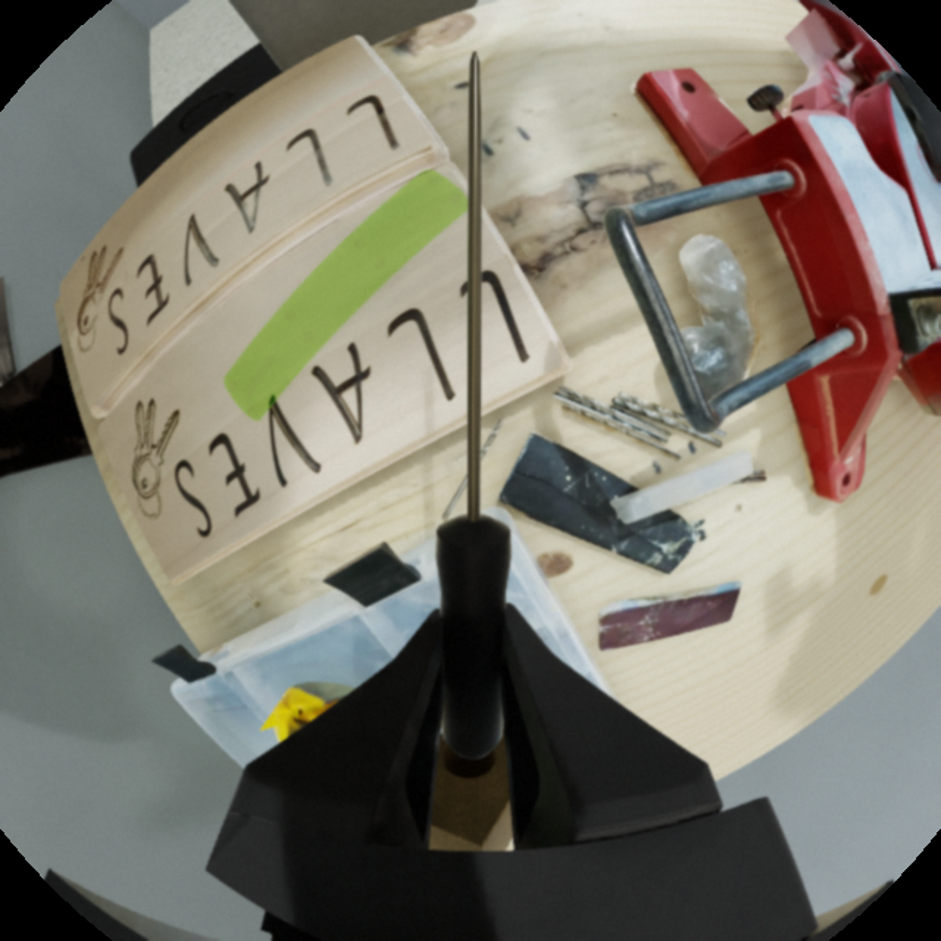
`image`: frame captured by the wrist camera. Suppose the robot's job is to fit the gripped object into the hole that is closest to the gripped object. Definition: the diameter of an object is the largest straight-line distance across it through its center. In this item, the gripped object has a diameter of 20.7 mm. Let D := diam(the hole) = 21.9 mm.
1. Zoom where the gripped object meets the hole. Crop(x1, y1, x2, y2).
crop(340, 540, 680, 880)
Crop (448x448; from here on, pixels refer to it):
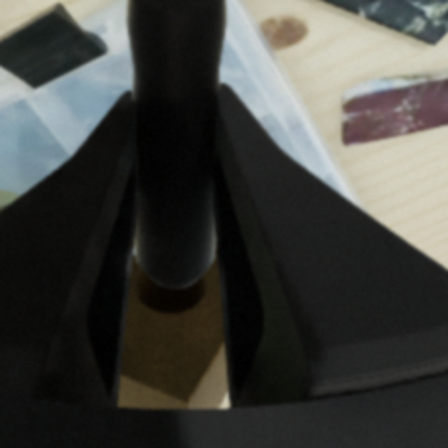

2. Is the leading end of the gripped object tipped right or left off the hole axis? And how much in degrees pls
left, 1.1°

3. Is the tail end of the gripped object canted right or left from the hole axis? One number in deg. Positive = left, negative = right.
-1.1

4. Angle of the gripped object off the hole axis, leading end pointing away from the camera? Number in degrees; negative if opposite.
+4.9

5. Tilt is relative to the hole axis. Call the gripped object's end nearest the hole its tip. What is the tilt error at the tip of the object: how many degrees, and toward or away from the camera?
4.9° away from the camera

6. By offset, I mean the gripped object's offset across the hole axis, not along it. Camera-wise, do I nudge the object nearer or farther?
farther

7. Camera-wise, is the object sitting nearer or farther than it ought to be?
nearer

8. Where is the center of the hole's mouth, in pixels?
(170, 286)

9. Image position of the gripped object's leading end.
(174, 269)

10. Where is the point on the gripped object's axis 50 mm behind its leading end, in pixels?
(175, 141)

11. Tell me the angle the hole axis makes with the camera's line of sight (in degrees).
37.4°

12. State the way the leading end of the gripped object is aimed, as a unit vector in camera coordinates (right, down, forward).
[0.00, 0.96, 0.29]

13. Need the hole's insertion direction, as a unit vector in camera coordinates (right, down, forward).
[0.02, 0.98, 0.21]

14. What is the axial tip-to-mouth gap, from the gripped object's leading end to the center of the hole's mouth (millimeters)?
22.8 mm

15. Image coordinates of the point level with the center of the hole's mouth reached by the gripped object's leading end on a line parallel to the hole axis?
(176, 313)
